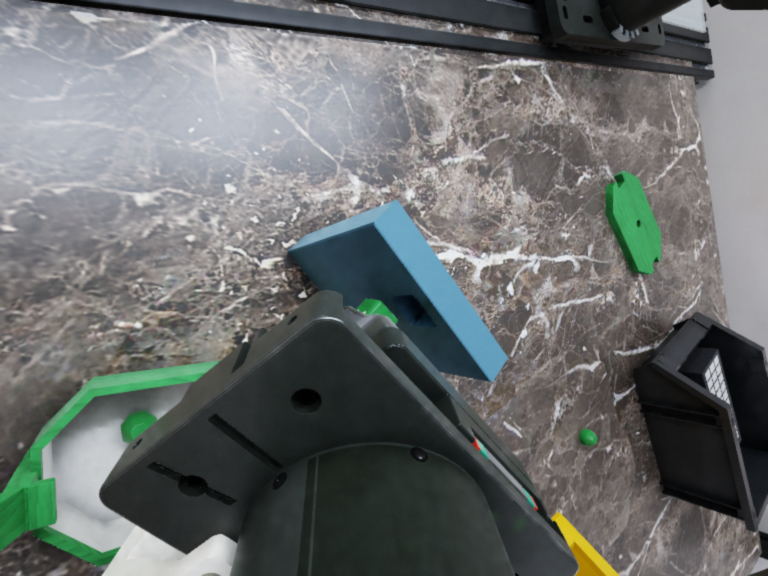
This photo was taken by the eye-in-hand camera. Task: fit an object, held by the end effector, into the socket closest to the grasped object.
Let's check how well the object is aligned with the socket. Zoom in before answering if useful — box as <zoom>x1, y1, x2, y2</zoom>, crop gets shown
<zoom>300, 240, 430, 370</zoom>
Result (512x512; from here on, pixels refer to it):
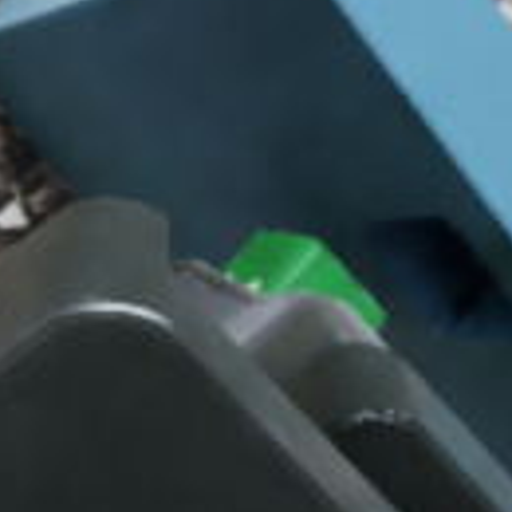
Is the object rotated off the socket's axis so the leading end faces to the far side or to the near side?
near side
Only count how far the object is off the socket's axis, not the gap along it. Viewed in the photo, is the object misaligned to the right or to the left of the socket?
Left
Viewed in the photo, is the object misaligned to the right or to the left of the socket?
Left
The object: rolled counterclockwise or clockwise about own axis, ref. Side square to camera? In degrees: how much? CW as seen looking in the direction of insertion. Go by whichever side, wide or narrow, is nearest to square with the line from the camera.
25° clockwise
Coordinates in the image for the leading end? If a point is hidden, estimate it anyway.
(325, 270)
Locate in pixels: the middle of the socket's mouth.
(444, 281)
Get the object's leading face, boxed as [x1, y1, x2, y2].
[261, 223, 393, 318]
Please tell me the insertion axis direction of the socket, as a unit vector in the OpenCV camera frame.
[0.60, -0.67, 0.43]
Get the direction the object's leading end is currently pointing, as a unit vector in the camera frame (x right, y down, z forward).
[0.63, -0.71, 0.30]
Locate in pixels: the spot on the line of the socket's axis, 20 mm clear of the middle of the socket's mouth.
(339, 408)
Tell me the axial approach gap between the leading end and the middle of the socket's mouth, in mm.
7.3
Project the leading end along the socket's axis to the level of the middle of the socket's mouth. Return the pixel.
(363, 227)
